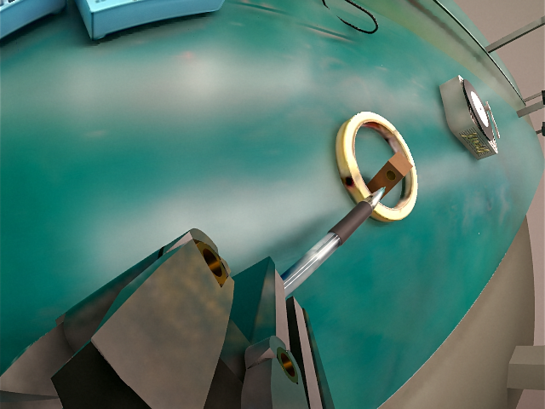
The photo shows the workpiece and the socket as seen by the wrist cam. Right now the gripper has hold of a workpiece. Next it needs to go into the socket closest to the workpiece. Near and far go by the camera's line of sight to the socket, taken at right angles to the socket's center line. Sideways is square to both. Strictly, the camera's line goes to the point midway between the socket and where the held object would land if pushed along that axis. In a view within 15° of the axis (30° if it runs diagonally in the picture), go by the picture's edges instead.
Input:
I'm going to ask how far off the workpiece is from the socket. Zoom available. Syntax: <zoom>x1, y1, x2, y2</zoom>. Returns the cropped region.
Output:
<zoom>350, 130, 450, 230</zoom>
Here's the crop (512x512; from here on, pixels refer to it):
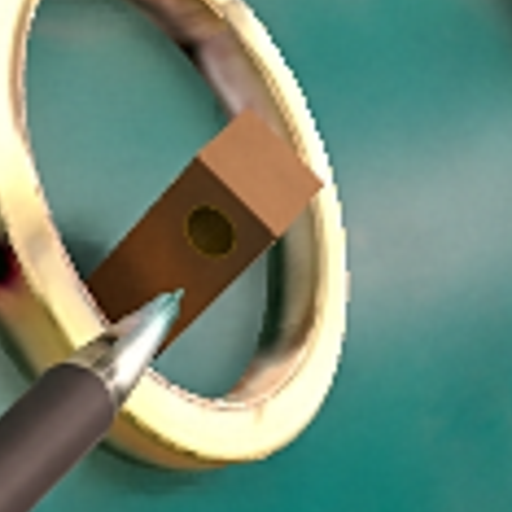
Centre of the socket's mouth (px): (210,231)
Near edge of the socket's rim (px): (225,216)
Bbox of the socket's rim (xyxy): [186, 206, 234, 256]

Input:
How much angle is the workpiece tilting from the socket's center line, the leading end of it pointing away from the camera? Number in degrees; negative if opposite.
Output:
+1

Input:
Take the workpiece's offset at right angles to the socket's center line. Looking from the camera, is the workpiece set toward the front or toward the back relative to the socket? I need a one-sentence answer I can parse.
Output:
It is set toward the front.

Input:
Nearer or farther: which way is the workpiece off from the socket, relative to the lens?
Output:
Nearer
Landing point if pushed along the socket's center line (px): (258,210)
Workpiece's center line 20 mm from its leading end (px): (105,371)
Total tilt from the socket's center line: 1 degree
